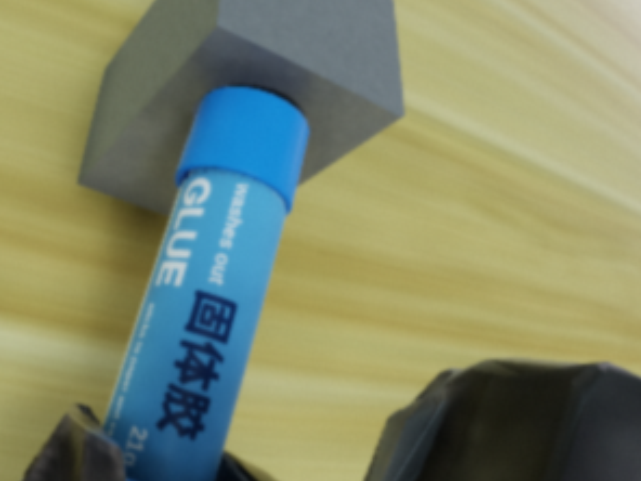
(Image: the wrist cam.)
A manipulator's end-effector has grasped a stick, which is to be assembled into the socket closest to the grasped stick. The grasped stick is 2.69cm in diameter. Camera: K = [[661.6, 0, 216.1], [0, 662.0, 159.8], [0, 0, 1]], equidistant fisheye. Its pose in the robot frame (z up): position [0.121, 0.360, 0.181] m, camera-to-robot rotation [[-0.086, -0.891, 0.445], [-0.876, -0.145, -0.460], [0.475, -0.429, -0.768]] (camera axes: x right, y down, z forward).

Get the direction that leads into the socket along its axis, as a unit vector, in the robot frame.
[0.98, -0.21, 0.00]
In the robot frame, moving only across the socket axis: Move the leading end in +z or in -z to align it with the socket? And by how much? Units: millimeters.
-z, 8 mm
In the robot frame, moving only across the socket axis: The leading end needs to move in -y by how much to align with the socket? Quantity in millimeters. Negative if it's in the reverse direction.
3
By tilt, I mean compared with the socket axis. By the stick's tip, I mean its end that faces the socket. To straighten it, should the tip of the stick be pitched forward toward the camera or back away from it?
The tip should be pitched back away from the camera.
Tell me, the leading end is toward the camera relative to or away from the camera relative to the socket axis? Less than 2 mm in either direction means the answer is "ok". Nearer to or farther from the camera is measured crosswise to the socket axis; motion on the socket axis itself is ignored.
Toward
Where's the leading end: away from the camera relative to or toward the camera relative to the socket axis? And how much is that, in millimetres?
Toward, 8 mm
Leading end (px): (254, 119)
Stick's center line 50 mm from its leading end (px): (194, 321)
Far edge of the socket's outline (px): (246, 151)
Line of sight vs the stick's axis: 58.8 degrees
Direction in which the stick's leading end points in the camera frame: [0.27, -0.85, 0.45]
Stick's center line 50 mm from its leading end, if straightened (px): (237, 324)
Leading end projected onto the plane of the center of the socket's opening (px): (256, 100)
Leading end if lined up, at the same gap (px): (247, 138)
